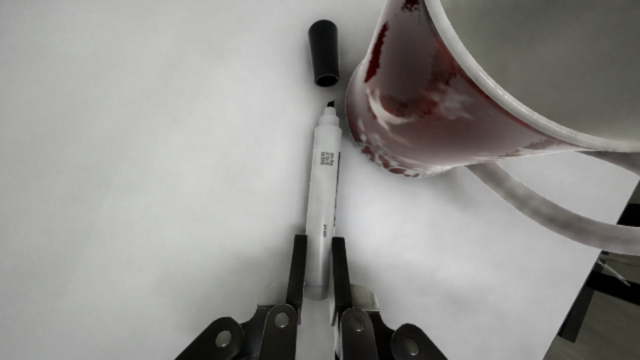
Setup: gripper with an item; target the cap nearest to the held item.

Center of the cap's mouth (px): (327, 81)
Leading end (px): (331, 101)
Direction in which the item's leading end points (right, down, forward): [0.08, -0.99, 0.13]

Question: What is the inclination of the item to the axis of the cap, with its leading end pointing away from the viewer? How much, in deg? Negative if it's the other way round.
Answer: +6

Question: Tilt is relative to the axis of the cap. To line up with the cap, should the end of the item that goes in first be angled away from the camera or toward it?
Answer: toward

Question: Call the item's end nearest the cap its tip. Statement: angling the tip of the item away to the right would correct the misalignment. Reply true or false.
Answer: false

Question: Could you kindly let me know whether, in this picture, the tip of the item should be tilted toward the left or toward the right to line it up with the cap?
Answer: The tip should be tilted toward the left.
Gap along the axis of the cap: 12.3 mm
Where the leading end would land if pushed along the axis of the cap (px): (330, 82)
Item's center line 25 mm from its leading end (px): (328, 138)
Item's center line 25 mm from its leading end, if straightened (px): (334, 139)
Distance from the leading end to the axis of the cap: 2.6 mm
